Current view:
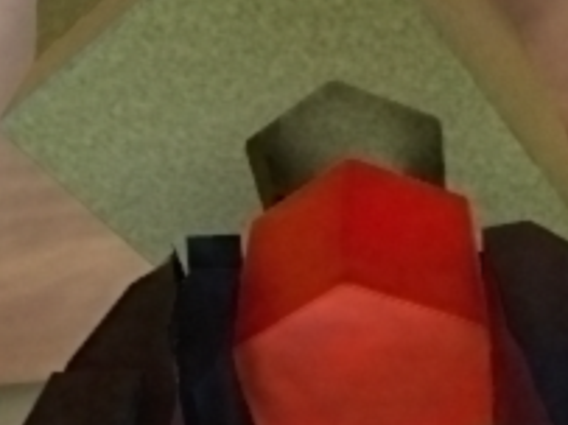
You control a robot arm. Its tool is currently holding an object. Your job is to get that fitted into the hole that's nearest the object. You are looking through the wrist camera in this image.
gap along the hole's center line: 0.0244 m

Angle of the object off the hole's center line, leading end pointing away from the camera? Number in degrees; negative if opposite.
-1

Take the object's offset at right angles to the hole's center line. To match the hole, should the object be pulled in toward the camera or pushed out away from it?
Pushed out

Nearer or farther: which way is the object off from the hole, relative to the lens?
Nearer
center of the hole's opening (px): (349, 178)
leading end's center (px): (366, 259)
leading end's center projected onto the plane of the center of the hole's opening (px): (367, 169)
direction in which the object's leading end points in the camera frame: [0.02, -0.68, 0.74]
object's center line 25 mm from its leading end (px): (366, 383)

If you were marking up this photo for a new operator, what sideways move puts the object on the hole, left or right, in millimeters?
Left, 2.9 mm

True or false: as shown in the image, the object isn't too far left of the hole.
True
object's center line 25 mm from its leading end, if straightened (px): (365, 381)
